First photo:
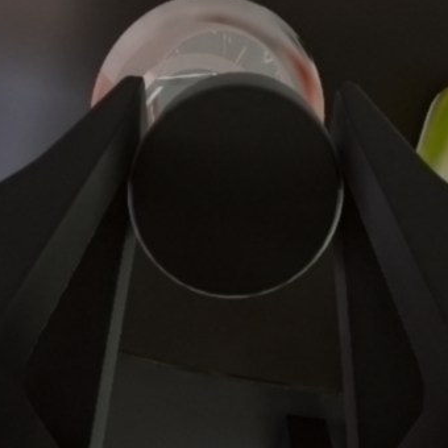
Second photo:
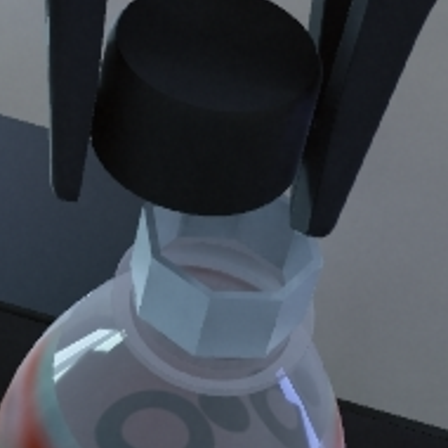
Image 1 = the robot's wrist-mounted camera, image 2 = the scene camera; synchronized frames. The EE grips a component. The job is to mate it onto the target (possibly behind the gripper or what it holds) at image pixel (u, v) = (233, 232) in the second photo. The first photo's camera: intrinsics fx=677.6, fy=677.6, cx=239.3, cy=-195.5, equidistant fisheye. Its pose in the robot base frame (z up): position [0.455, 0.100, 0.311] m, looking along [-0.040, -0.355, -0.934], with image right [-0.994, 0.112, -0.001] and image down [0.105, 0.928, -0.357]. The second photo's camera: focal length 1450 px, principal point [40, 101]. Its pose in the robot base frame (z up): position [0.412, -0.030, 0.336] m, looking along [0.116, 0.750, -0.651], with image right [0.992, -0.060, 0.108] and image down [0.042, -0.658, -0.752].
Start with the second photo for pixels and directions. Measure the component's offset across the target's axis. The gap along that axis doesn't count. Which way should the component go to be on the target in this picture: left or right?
right

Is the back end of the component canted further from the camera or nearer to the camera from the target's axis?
Further

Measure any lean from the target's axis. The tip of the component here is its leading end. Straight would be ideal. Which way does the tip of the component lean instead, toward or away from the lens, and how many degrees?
Toward the lens, 3.9°
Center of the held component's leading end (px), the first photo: [236, 171]
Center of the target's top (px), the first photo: [189, 145]
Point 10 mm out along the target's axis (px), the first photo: [185, 153]
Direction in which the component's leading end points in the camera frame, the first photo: [0.01, 0.29, 0.96]
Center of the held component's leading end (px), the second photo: [194, 138]
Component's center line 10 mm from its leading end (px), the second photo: [207, 81]
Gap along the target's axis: 15.6 mm
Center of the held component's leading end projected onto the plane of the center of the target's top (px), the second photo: [176, 216]
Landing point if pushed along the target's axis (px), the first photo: [237, 157]
